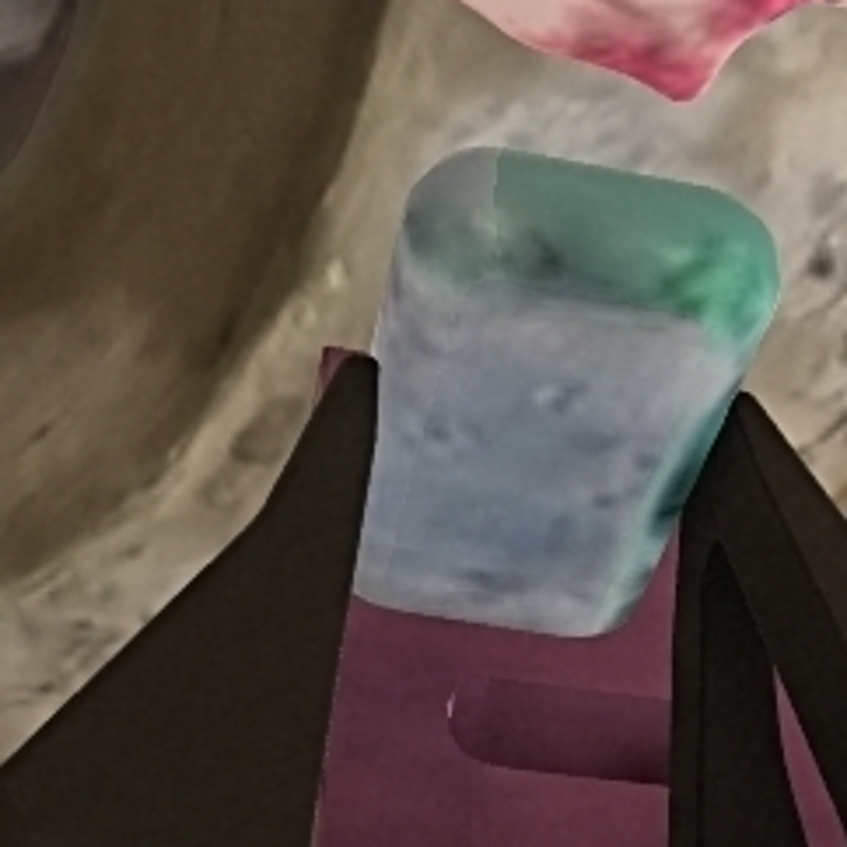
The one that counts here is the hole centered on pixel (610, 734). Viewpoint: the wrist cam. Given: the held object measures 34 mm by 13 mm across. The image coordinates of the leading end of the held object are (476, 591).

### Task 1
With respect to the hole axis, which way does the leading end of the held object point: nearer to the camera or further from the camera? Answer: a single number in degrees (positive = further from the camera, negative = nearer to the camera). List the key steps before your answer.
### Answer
If it were straight, the held object would be seen about 58° from end-on
It's seen about 35° from end-on
Its tail end leans 58 - 35 = 23° nearer to the camera, so its leading end points further from the camera
=> 23
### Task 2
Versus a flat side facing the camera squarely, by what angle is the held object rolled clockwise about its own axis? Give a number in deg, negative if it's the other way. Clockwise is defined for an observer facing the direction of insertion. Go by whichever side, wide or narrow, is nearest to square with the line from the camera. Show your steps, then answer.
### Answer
Across its leading end, its midline runs from (349, 570) to (601, 610)
Square to the camera, that would run from (354, 549) to (598, 632)
So it's rolled about 12° anticlockwise
=> -12
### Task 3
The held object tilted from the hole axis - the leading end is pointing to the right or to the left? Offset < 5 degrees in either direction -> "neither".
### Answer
neither
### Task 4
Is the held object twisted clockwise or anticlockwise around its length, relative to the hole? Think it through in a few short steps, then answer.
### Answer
Across its leading end, its midline runs from (349, 570) to (601, 610)
Matched to the hole, that would run from (348, 576) to (601, 604)
So it's rolled about 3° clockwise
=> Clockwise
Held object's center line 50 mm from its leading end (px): (579, 288)
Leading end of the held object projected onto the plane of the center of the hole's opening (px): (450, 690)
